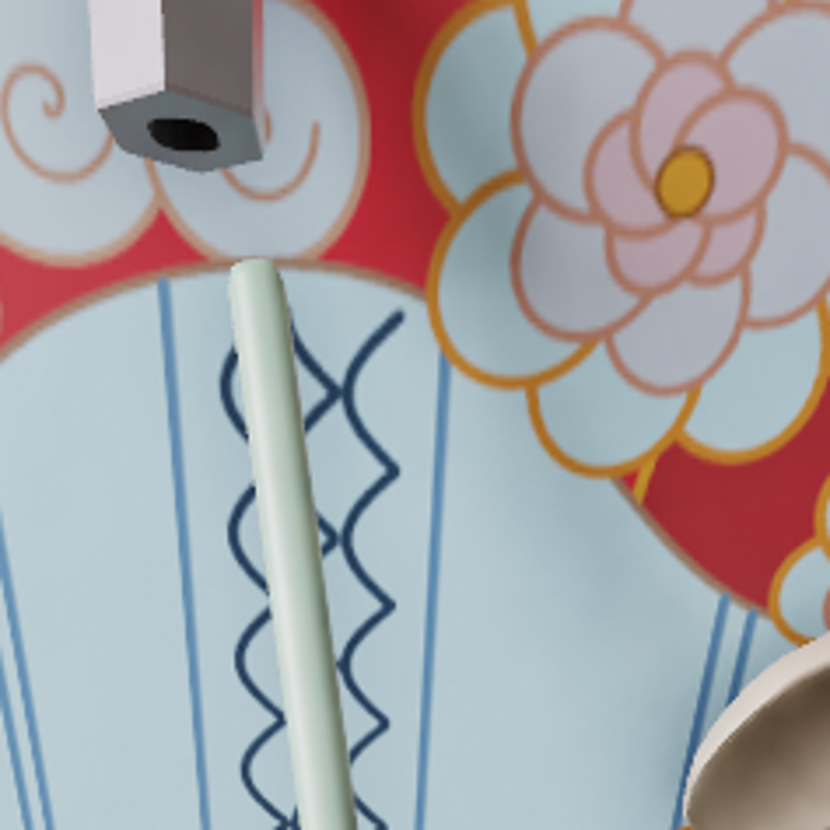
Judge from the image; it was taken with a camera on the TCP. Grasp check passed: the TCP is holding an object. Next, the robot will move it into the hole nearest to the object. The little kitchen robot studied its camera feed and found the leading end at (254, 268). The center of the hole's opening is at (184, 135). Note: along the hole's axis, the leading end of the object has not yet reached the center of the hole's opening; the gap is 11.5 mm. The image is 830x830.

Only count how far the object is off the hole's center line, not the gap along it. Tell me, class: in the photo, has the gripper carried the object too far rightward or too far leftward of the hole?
It has carried it too far rightward.
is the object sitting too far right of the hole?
yes
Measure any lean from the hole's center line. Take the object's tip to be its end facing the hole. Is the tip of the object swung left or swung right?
It's swung left.
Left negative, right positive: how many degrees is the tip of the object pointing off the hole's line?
-6°
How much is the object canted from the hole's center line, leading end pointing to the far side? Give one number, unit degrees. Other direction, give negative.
+20
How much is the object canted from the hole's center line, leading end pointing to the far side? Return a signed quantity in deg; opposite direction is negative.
+20
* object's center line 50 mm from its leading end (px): (315, 722)
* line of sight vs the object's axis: 55°
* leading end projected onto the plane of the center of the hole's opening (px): (253, 141)
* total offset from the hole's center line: 0.7 cm
